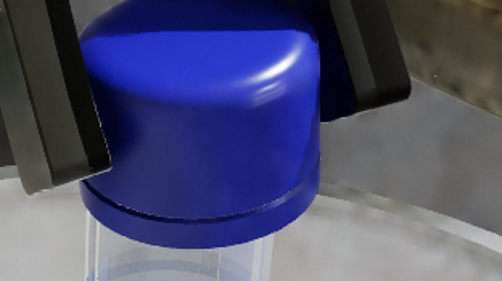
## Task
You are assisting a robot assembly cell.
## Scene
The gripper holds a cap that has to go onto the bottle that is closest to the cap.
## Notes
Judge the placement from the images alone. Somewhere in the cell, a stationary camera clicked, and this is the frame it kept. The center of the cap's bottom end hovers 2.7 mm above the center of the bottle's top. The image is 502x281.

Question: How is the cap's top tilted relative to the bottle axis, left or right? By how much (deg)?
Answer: 5° left
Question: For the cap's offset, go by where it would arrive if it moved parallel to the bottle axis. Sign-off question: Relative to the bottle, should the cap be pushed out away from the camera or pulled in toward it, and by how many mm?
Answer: In toward the camera, 1.5 mm
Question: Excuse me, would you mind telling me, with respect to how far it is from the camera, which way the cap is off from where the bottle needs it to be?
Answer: Too far from the camera
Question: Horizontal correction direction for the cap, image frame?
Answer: left
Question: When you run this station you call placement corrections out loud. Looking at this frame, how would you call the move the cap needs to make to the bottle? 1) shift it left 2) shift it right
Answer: 1
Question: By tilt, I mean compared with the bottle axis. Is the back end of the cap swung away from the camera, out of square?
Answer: No
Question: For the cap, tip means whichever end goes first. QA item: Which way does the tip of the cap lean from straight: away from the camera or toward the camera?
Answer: The tip leans 5° away from the camera.
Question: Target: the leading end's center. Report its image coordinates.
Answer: (197, 177)
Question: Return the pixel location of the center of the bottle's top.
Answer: (180, 200)
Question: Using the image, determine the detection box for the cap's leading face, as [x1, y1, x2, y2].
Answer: [79, 114, 319, 249]
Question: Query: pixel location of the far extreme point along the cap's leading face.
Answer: (200, 114)
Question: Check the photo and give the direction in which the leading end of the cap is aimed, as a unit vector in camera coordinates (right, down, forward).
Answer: [0.12, 0.81, 0.58]
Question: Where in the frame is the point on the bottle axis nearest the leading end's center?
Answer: (181, 182)
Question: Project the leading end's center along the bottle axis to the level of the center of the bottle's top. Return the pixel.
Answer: (196, 195)
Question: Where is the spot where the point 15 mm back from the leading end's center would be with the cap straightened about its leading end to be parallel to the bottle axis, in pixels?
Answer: (205, 75)
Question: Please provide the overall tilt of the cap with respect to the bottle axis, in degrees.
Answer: 7
